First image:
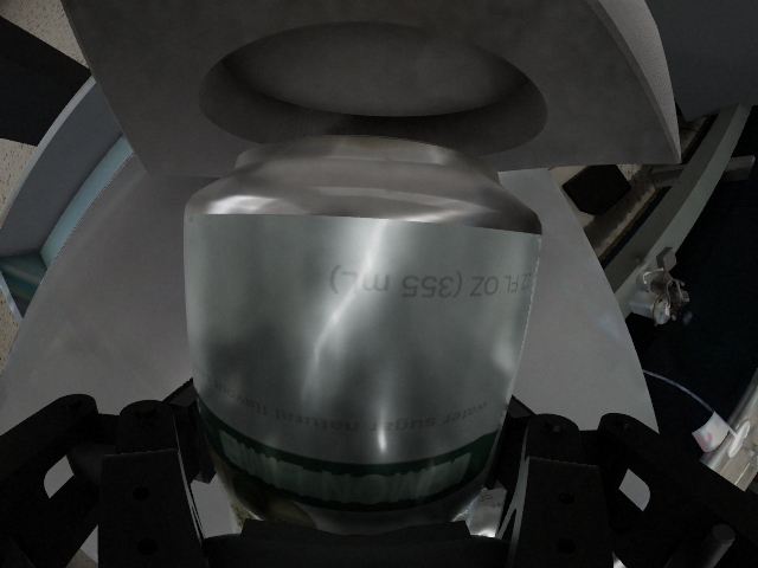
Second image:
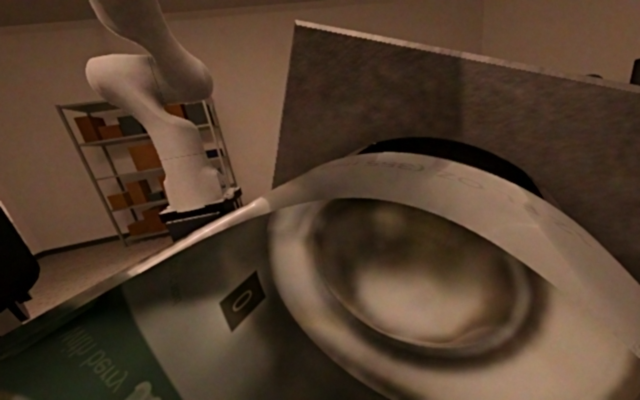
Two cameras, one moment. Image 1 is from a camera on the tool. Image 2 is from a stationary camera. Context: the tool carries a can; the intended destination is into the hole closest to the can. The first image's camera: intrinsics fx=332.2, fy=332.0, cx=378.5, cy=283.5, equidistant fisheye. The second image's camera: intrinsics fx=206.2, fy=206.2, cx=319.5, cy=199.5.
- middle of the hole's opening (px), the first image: (370,121)
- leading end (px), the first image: (367,162)
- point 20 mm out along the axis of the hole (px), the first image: (364,218)
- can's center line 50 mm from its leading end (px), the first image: (352,397)
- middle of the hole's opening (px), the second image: (402,257)
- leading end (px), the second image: (394,274)
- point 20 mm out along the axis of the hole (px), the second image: (384,309)
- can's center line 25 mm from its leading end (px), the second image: (359,375)
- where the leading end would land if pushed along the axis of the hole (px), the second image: (401,256)
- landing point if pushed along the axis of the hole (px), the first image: (370,120)
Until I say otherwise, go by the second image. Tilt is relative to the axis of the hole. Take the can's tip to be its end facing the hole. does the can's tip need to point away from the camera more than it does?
yes
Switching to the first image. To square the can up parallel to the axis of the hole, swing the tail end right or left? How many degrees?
right, 0.6 degrees
